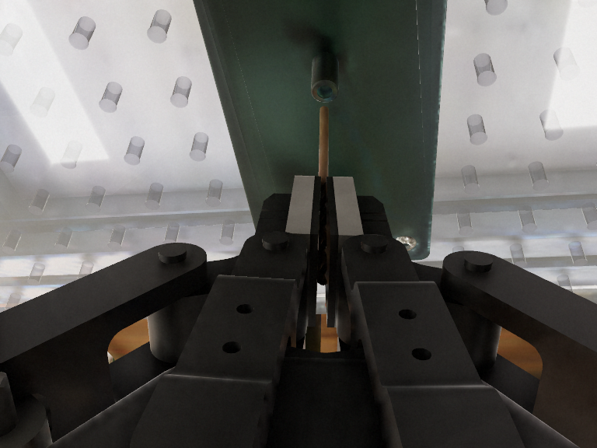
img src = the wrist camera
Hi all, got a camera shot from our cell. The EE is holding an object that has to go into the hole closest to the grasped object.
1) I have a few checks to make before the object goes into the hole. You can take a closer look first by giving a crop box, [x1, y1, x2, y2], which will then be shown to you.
[270, 50, 410, 190]
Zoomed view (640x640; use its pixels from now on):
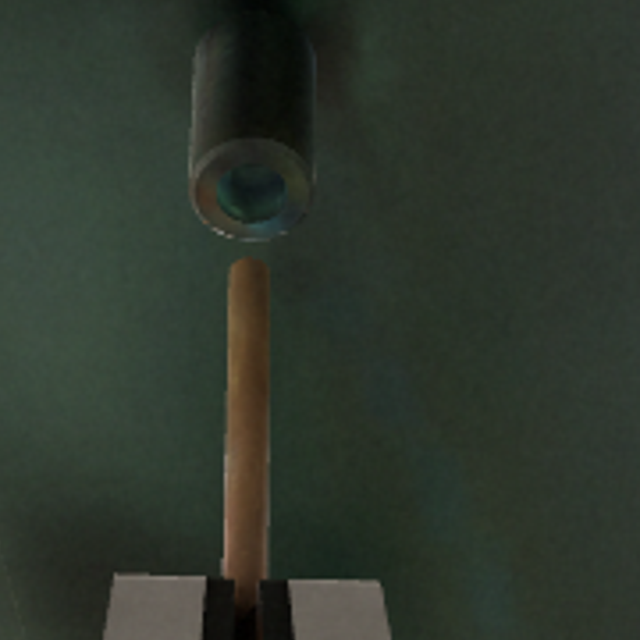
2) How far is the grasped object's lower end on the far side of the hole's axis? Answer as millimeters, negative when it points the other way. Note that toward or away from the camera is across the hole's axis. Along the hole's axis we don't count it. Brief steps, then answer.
Leading end at (249, 270), hole at (251, 193)
Gap along the axis ≈ 5.5 mm
Pushed straight in, it lands at (251, 215)
Its miss has a component of 21.1 px away from the camera
Scale that way ≈ 12.82 px/mm
Offset = 21.1 / 12.82 = 1.6 mm
=> +1.6
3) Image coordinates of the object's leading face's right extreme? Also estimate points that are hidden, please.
(269, 271)
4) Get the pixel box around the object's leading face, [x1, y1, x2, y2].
[229, 254, 269, 286]
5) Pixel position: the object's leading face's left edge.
(229, 270)
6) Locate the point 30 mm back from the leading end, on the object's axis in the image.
(244, 623)
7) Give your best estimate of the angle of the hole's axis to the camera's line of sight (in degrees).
37°
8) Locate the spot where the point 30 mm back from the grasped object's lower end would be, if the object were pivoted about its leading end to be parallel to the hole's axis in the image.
(241, 618)
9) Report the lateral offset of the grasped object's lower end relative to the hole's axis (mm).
1.6 mm
